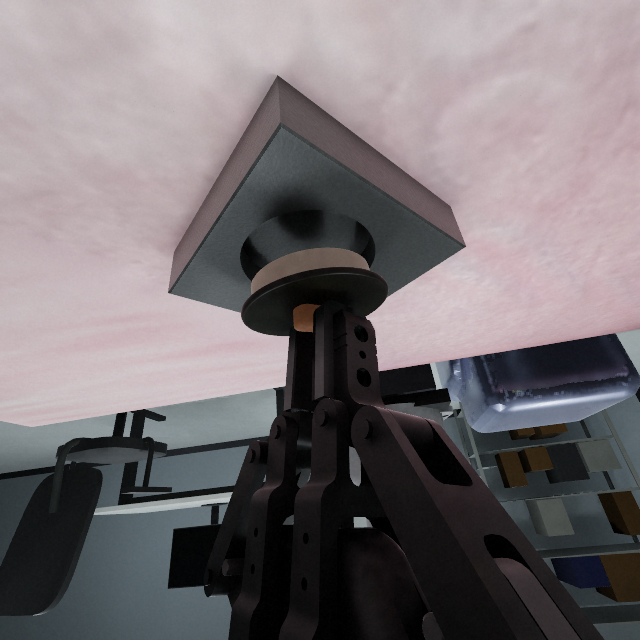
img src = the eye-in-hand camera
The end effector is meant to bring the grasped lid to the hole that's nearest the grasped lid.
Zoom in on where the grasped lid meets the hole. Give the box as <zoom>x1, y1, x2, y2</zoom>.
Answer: <zoom>170, 40, 470, 340</zoom>
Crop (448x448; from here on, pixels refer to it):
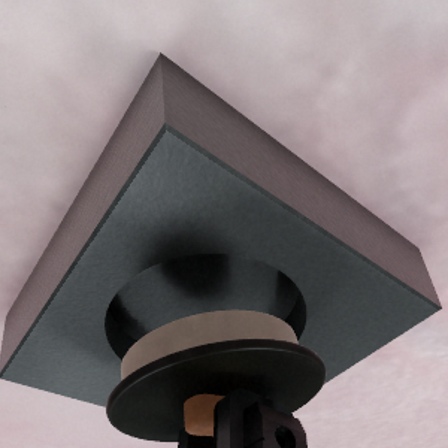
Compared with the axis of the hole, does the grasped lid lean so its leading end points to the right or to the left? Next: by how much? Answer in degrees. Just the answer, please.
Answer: Left, 6°
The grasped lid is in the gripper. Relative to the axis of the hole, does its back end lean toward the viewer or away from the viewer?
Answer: Away
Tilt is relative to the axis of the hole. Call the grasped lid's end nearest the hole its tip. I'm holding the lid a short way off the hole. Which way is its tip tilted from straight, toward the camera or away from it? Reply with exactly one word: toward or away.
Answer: toward
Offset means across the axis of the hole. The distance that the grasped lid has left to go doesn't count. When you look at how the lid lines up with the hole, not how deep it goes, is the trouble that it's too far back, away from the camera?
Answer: No
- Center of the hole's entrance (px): [207, 330]
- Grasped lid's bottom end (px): [209, 359]
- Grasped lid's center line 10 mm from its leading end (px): [216, 391]
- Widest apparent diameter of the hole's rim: 202 px
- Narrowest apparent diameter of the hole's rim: 131 px
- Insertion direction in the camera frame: [-0.09, -0.87, 0.49]
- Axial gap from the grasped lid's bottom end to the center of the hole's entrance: 15.8 mm
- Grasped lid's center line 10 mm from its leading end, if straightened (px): [212, 389]
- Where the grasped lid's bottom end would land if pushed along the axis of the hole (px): [205, 315]
